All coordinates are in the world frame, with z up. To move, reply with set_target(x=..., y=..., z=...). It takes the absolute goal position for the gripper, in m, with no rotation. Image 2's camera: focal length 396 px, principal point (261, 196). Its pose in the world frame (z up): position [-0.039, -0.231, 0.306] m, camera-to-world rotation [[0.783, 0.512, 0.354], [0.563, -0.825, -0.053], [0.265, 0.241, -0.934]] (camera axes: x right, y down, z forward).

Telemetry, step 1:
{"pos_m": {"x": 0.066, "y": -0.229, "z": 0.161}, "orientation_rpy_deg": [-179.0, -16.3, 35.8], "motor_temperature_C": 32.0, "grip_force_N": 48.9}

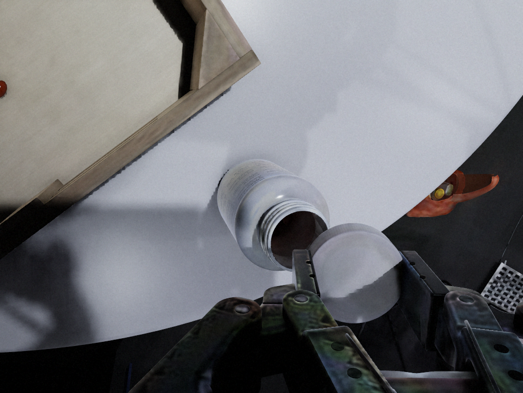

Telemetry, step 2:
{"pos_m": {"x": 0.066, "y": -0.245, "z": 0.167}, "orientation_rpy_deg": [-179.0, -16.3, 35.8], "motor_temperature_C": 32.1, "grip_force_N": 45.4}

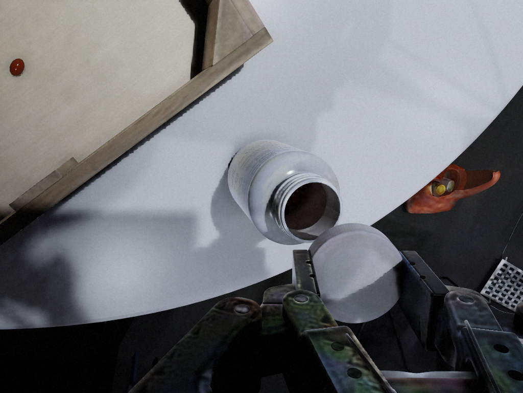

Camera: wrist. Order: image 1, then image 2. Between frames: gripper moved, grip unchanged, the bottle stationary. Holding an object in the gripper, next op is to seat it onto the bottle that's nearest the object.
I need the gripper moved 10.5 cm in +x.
set_target(x=0.171, y=-0.245, z=0.167)
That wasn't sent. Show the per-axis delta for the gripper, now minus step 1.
{"x": 0.000, "y": -0.016, "z": 0.006}
